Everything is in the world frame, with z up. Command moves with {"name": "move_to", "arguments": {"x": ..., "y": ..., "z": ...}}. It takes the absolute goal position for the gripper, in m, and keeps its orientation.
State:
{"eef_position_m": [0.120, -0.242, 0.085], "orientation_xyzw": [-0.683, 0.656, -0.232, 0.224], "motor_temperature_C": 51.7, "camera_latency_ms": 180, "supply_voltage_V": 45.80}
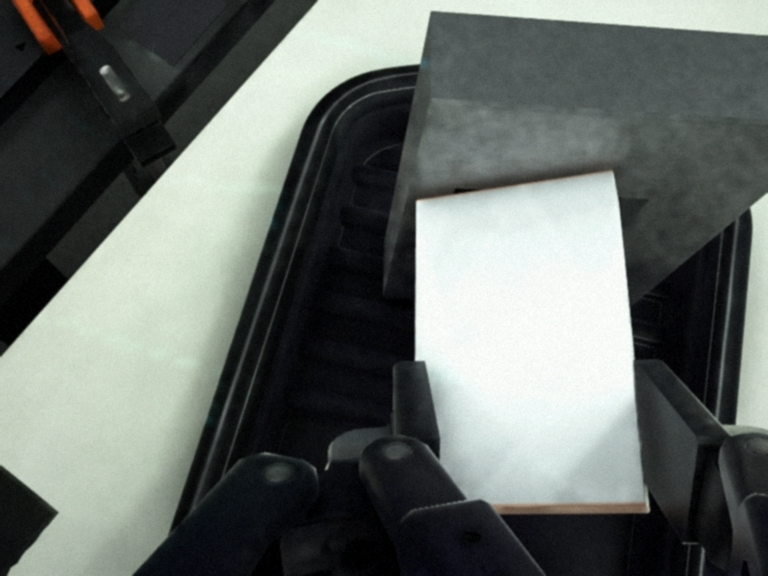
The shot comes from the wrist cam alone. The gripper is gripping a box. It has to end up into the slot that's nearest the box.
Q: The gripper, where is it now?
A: [0.120, -0.242, 0.085]
